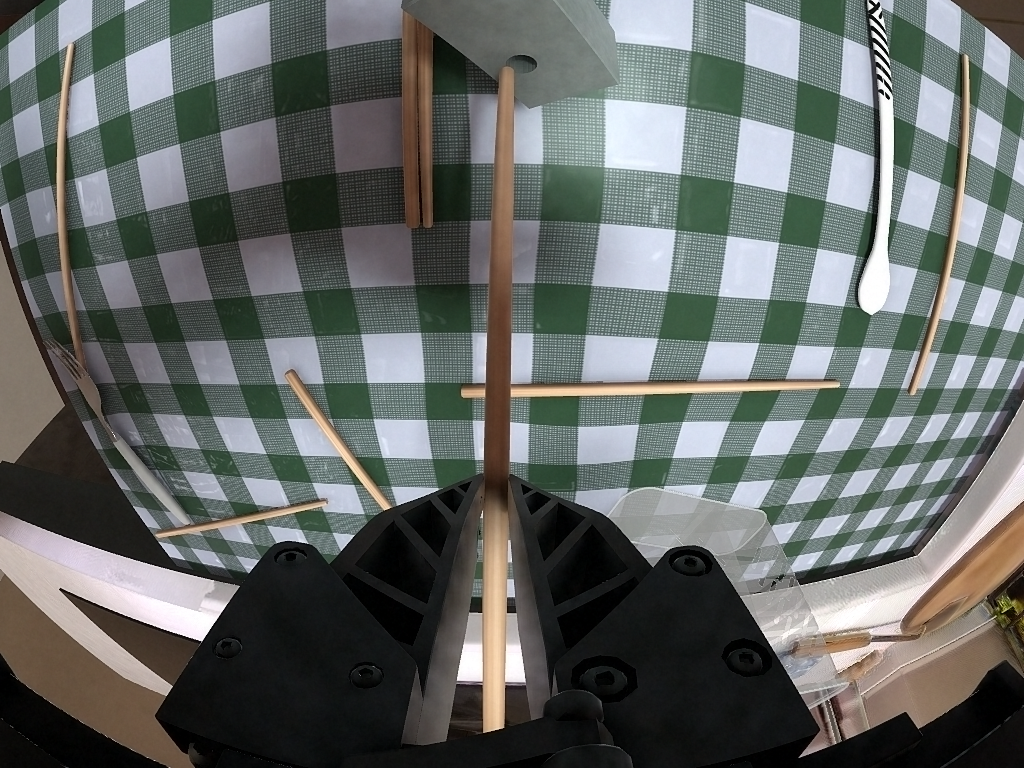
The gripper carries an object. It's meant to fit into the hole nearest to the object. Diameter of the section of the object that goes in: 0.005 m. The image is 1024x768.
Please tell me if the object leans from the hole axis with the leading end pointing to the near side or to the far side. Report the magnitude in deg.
2° to the far side

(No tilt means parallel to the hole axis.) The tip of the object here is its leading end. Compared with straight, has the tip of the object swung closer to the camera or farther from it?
farther

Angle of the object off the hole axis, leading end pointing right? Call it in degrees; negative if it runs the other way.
0

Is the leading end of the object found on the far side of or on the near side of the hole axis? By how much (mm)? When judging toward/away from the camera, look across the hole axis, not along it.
0.2 mm to the near side
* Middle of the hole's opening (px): (521, 64)
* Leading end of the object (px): (506, 69)
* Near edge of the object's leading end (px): (507, 64)
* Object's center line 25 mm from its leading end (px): (504, 133)
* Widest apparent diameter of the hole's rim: 31 px
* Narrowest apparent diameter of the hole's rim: 18 px
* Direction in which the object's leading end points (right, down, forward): [0.02, -1.00, 0.03]
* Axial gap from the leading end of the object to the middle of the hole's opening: 2.3 mm
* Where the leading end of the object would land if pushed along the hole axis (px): (507, 63)
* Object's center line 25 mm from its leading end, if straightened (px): (504, 134)
